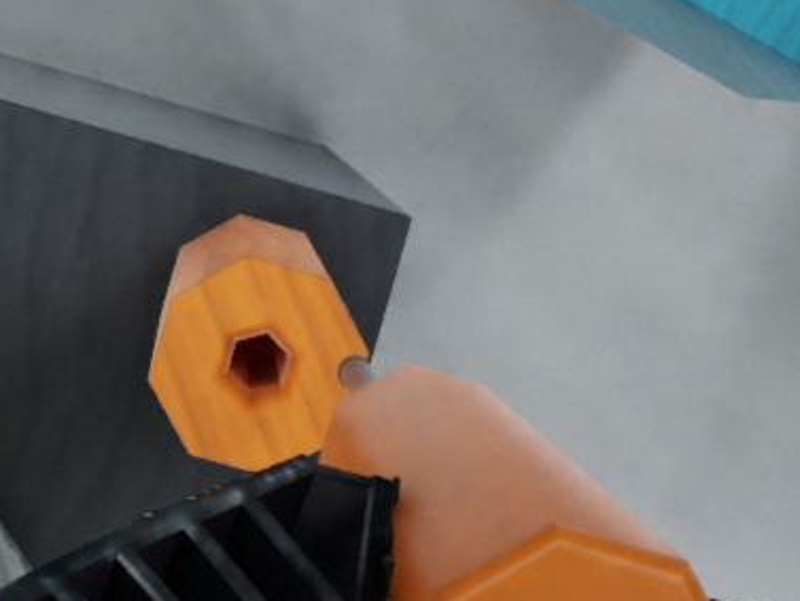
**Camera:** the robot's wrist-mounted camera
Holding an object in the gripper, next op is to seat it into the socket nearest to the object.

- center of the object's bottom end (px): (353, 370)
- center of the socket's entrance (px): (259, 366)
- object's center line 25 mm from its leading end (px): (380, 412)
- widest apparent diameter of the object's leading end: 35 px
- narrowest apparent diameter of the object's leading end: 34 px
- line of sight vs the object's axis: 10°
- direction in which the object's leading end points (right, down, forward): [-0.05, 0.06, 1.00]
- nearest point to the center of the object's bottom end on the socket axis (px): (261, 382)
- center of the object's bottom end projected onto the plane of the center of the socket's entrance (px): (346, 354)
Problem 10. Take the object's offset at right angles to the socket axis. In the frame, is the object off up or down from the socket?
up
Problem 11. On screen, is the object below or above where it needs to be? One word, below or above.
above
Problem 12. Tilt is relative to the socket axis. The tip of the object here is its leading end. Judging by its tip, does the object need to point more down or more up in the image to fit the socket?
up
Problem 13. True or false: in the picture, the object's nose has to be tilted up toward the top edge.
True
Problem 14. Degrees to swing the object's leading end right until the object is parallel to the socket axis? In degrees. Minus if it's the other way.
0
